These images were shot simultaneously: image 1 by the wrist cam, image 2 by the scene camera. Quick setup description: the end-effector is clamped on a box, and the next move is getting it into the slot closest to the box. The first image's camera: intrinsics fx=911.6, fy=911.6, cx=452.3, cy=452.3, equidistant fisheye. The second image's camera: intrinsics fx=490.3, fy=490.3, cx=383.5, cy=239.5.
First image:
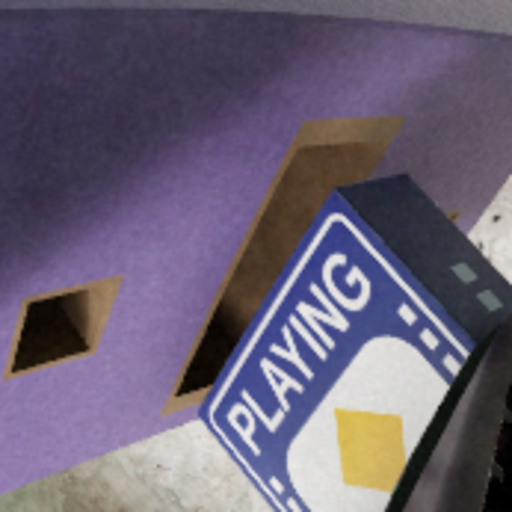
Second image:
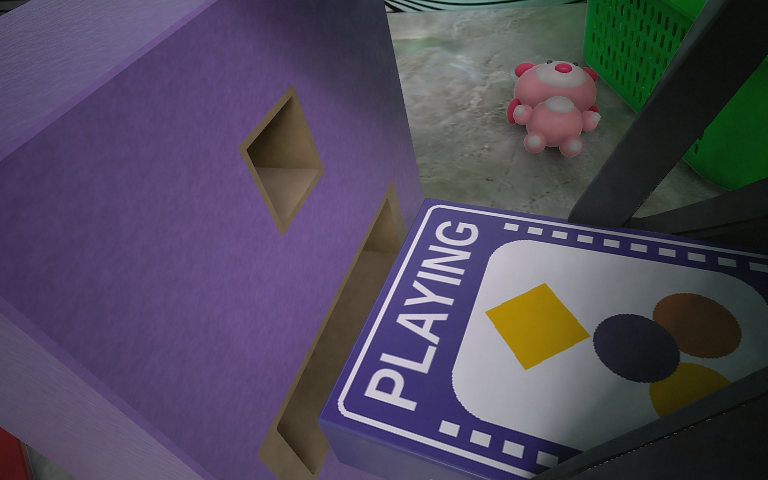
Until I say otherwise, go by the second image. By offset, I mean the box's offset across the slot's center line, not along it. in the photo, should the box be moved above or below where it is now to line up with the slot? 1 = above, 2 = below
2
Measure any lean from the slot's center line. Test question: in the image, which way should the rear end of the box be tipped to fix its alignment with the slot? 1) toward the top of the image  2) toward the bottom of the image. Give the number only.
1
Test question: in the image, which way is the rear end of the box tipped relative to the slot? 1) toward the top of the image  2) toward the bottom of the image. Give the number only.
2
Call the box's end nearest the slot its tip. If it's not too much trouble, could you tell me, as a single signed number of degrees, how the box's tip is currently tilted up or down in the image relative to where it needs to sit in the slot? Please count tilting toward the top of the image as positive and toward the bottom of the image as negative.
+5.0°
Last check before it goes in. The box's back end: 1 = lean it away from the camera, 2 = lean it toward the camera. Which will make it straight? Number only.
2
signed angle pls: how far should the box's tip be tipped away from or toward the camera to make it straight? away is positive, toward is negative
+1.7°
